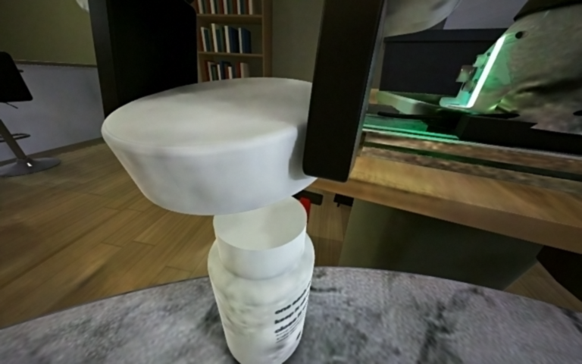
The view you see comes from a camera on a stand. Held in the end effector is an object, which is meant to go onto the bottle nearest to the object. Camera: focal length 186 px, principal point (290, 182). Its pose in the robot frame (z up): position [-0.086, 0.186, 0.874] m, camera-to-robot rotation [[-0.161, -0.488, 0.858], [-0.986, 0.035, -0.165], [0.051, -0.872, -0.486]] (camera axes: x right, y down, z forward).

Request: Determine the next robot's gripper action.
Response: Swing the object's top 7 deg to the right and 9 deg away from the viewer, pivoting on its bottom. Move the object 5.4 mm to the right and 17.3 mm away from the viewer. Then guide it straight on.
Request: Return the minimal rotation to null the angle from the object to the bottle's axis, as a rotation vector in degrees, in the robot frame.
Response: [7, 9, 0]
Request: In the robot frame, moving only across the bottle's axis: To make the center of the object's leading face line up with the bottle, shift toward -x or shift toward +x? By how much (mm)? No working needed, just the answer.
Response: +x, 17.5 mm
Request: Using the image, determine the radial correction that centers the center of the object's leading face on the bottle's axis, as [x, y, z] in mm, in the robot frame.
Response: [17.5, -4.8, 0.0]
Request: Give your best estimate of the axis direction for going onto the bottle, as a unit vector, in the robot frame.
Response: [0.00, 0.00, -1.00]
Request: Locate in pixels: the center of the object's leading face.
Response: (241, 148)
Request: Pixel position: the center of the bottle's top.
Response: (261, 213)
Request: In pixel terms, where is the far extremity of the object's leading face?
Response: (241, 117)
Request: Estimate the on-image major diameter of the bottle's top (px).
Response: 94 px
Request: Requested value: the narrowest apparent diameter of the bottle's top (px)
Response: 60 px
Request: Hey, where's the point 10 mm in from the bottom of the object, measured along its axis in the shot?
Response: (233, 110)
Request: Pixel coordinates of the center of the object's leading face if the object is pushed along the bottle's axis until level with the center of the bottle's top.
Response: (249, 244)
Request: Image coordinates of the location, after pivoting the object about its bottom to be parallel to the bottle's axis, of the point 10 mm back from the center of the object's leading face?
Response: (238, 108)
